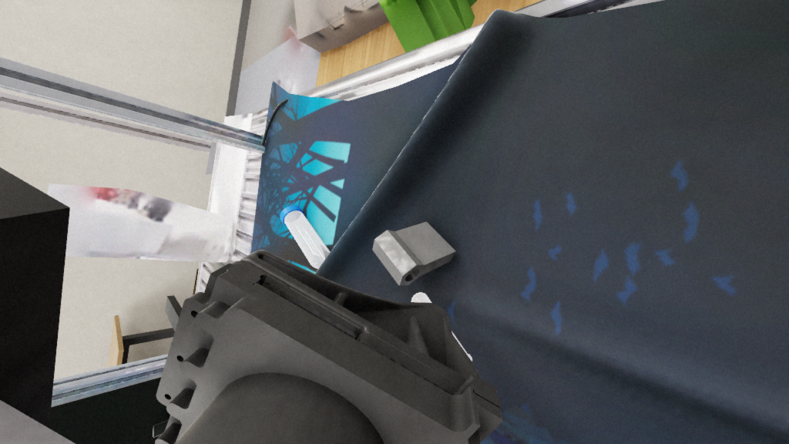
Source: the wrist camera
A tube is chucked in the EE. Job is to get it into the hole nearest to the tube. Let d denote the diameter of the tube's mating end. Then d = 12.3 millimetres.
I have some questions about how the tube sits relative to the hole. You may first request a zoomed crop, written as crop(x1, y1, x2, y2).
crop(350, 240, 450, 340)
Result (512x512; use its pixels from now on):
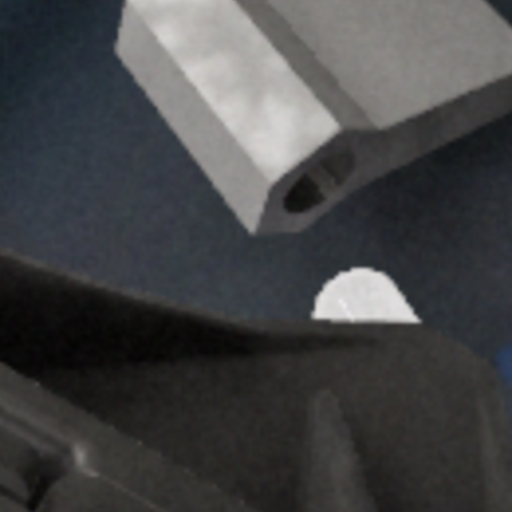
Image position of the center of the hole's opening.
(320, 182)
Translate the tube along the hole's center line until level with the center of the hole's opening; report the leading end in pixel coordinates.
(283, 211)
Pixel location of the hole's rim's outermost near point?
(310, 168)
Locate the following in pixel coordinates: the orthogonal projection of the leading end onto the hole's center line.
(378, 255)
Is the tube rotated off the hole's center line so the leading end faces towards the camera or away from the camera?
Away
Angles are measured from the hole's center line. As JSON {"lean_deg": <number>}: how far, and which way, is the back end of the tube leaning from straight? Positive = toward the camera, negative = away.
{"lean_deg": 15}
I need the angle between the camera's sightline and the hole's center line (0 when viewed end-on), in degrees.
68
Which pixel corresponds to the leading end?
(340, 285)
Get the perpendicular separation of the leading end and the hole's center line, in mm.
6.8
